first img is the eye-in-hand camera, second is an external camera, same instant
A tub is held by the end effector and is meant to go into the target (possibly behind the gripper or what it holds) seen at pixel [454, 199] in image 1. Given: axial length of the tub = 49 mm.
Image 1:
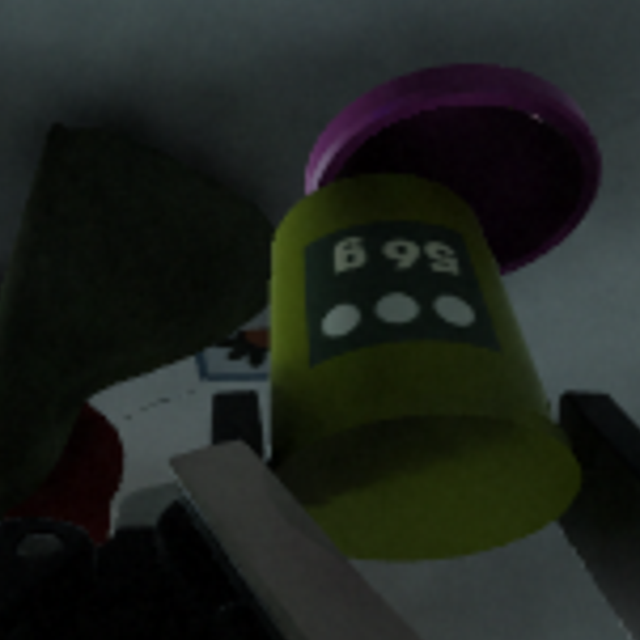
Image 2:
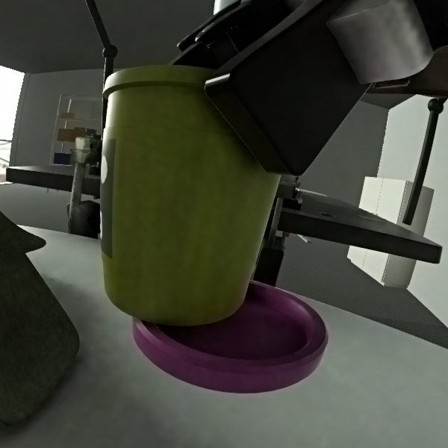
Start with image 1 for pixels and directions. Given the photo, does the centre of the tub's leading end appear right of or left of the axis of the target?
left
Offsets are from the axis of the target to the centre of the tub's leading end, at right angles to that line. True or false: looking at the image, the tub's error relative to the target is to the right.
False
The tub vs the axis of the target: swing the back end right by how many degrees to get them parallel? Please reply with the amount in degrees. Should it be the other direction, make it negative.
1
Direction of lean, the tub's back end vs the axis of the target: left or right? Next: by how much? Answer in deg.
left, 1 deg
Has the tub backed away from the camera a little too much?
Yes
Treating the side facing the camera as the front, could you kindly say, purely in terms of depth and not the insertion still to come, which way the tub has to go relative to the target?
Toward the front
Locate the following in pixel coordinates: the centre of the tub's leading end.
(374, 241)
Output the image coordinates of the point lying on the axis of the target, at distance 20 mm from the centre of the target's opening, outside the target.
(473, 290)
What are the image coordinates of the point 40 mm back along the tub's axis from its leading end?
(400, 440)
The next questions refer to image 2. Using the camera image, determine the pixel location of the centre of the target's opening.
(233, 309)
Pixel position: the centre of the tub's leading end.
(174, 291)
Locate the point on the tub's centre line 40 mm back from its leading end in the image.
(193, 135)
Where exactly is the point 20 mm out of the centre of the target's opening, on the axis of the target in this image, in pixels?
(246, 232)
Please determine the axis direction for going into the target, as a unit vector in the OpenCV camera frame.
[-0.18, 0.96, 0.23]
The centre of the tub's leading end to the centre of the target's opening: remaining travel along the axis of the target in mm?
0.6 mm
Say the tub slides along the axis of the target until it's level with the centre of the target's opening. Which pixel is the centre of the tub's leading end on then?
(174, 293)
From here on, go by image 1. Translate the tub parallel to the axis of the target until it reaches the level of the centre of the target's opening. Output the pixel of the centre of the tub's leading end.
(374, 239)
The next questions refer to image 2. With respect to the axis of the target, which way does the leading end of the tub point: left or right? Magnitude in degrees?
right, 1 deg
